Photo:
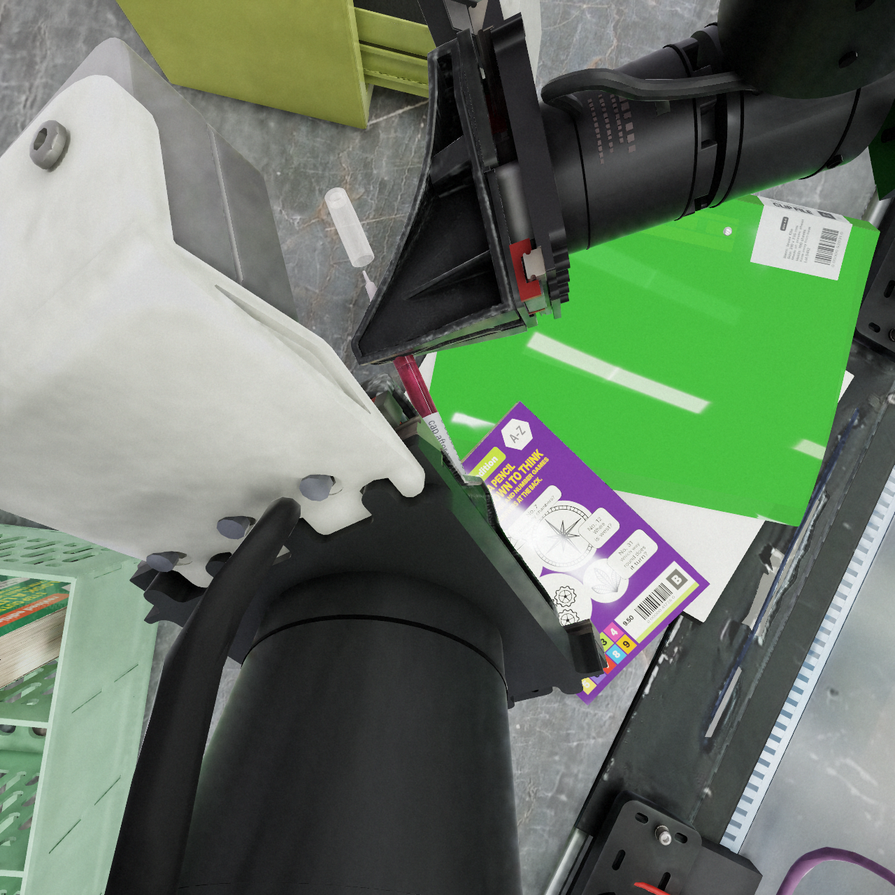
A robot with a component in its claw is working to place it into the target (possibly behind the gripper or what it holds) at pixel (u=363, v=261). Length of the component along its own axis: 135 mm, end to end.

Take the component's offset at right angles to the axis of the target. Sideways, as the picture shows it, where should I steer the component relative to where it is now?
Further right
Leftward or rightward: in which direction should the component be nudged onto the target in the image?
Rightward
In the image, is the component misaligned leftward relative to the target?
Yes
